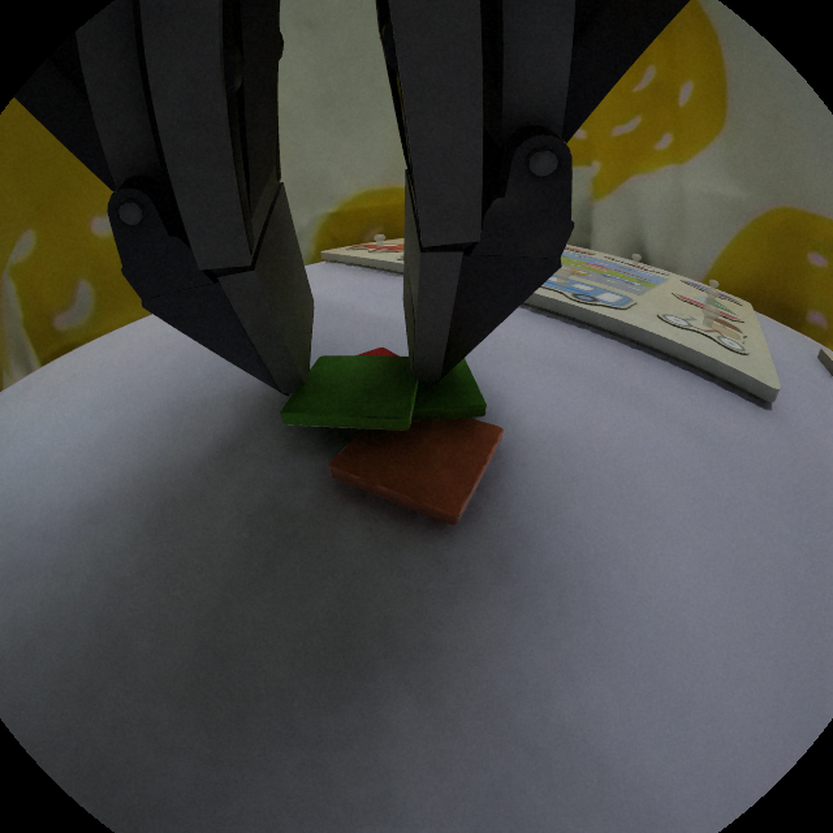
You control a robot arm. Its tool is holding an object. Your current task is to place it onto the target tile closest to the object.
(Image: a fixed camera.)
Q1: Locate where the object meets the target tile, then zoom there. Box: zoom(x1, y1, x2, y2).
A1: zoom(80, 150, 580, 650)
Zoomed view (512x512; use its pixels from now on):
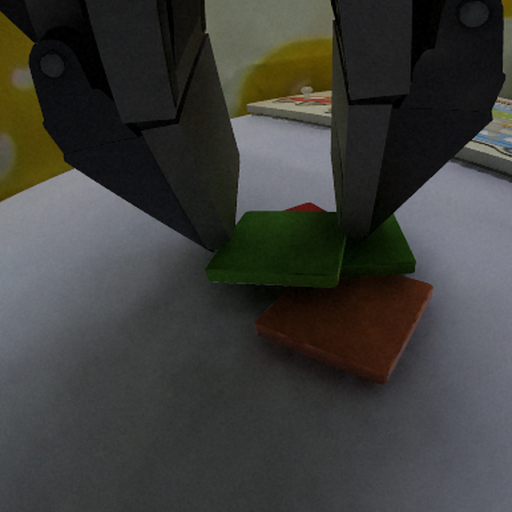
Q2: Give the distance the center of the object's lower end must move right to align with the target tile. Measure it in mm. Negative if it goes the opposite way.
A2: 14.2
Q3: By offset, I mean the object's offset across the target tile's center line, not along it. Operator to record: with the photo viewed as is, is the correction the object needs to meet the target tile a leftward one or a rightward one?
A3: Rightward
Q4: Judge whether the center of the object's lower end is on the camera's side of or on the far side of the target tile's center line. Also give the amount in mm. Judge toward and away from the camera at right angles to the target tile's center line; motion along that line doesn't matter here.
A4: camera's side, 5.2 mm
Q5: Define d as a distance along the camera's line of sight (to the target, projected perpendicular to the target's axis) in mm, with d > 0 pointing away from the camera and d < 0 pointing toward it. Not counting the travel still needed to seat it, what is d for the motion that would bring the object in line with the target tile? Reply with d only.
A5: 5.2
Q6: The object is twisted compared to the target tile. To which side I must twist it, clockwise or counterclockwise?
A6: Counterclockwise
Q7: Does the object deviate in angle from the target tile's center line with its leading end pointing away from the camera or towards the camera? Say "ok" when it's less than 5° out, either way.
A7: ok
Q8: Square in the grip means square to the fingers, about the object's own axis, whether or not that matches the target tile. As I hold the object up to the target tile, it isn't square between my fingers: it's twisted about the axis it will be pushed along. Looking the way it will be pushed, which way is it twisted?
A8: Clockwise
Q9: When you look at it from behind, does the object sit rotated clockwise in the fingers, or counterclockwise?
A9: clockwise
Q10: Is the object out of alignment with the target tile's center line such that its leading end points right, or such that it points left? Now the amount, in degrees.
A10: 0°
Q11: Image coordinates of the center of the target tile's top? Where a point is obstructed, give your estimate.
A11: [347, 234]
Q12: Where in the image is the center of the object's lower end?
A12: [284, 249]
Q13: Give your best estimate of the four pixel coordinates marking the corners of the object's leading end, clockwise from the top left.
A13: [247, 221], [349, 222], [337, 288], [206, 282]
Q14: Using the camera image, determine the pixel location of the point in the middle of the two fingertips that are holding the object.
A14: [285, 190]
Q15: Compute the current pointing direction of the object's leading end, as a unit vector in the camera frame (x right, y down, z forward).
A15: [0.02, 0.82, 0.58]
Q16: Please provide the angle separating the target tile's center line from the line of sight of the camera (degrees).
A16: 61°
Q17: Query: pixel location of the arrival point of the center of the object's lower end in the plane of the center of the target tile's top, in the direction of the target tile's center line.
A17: [284, 250]
